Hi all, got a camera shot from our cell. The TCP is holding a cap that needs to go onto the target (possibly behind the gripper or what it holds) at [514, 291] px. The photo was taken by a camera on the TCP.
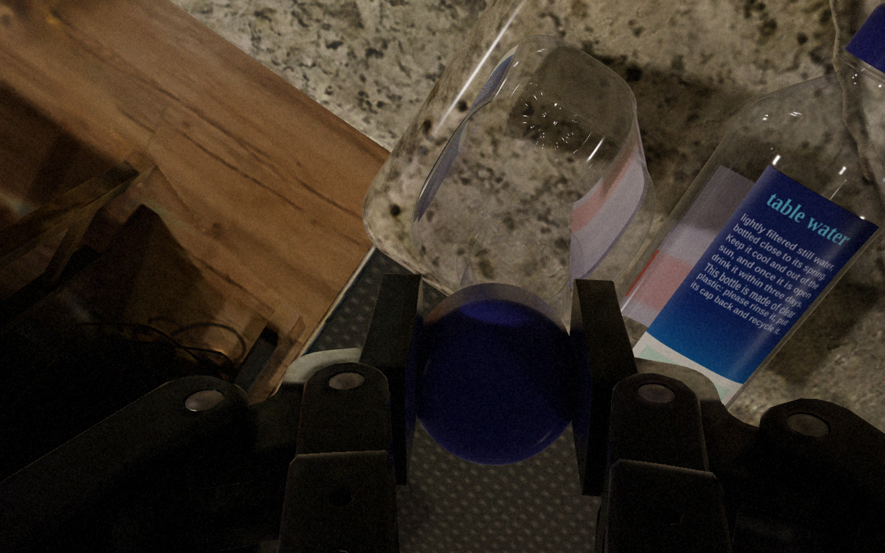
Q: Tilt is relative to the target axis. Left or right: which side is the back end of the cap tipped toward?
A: Right

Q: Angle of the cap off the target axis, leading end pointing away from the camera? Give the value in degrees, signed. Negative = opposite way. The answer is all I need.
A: 17

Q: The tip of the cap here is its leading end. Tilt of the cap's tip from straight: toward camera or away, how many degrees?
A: Away, 17°

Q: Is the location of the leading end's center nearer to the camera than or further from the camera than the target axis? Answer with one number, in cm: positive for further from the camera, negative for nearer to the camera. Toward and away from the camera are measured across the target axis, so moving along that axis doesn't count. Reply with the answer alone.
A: 0.0
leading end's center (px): (493, 360)
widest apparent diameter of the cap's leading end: 158 px
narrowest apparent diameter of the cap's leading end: 152 px
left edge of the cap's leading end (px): (415, 344)
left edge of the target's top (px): (460, 280)
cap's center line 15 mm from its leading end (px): (494, 381)
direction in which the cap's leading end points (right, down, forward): [0.04, -0.16, 0.99]
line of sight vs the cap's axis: 15 degrees
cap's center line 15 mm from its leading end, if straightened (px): (483, 401)
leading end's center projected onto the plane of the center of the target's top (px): (508, 291)
